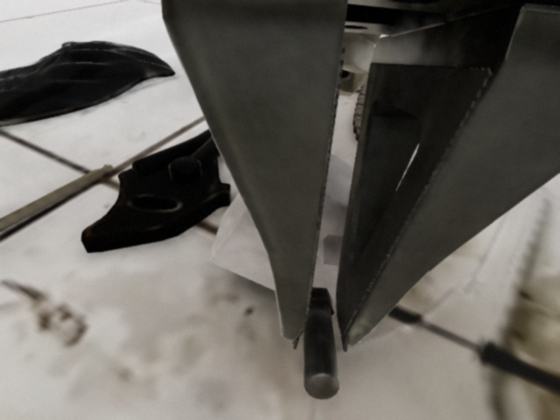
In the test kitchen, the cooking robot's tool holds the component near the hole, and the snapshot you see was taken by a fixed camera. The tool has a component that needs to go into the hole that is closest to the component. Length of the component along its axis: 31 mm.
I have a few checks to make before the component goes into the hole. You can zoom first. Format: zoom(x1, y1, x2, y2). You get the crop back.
zoom(200, 100, 520, 420)
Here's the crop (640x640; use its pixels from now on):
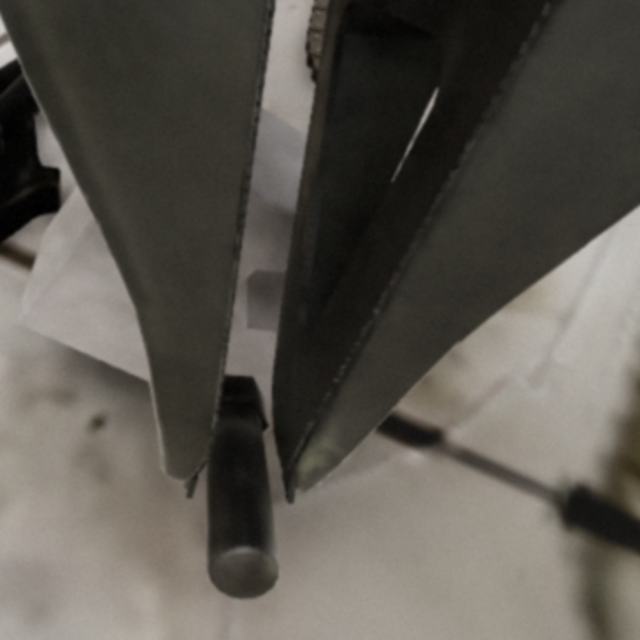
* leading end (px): [231, 397]
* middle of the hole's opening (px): [277, 303]
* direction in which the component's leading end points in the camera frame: [0.05, -0.40, 0.92]
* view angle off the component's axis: 38°
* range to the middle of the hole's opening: 11.5 cm
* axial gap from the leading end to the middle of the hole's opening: 16.8 mm
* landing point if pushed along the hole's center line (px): [232, 315]
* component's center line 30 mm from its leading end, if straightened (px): [227, 608]
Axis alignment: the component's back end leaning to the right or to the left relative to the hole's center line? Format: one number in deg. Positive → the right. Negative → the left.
4
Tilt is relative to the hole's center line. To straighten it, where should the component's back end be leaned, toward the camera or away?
It should be leaned away from the camera.
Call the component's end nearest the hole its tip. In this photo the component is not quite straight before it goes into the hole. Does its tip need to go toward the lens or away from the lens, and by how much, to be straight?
Toward the lens, 17°
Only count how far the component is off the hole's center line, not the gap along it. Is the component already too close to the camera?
No
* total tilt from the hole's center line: 18°
